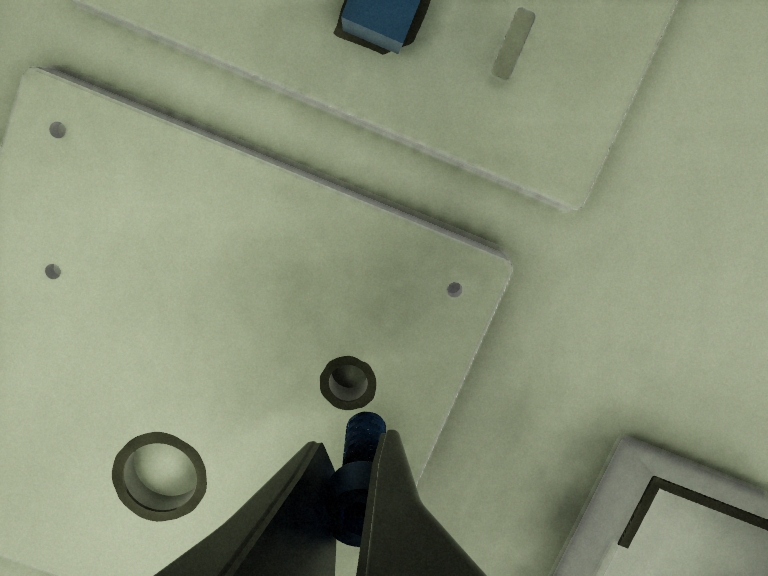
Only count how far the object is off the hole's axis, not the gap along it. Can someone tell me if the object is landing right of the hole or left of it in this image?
It's landing right of it.
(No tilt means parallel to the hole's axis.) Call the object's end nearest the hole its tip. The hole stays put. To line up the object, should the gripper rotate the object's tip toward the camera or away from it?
Rotate the tip 11° away from the camera.
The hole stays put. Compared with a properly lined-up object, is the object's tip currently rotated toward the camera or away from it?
The tip is rotated 11° toward the camera.
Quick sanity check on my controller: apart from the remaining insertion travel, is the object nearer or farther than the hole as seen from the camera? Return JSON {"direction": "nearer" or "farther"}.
{"direction": "farther"}
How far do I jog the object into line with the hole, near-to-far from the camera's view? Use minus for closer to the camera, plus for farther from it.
-5 mm
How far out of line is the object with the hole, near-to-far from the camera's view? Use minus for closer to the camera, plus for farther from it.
+5 mm
